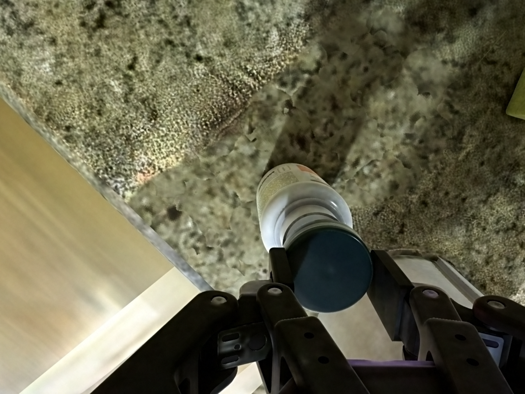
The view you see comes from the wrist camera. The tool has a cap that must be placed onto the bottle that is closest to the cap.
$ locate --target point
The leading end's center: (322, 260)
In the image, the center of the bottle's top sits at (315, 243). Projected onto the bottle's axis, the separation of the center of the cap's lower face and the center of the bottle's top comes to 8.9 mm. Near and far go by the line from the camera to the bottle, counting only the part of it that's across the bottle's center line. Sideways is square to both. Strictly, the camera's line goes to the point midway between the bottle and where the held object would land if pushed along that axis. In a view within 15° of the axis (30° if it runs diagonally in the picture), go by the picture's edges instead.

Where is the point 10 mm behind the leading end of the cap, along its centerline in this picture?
(326, 269)
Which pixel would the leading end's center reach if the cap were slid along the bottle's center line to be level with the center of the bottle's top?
(319, 253)
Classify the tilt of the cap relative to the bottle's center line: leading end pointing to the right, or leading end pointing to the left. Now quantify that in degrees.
right, 3°
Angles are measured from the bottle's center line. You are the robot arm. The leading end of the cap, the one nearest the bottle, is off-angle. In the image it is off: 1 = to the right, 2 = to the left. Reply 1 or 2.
1
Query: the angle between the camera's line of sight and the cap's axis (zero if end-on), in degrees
24°
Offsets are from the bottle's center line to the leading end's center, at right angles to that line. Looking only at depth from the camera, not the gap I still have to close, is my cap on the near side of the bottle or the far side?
It's on the far side.
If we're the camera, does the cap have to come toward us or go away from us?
toward us
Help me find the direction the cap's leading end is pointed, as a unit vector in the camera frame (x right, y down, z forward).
[0.01, -0.23, 0.97]
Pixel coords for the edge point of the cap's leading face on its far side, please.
(341, 295)
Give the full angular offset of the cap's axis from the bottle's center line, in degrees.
3°
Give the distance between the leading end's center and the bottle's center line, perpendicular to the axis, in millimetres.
5 mm
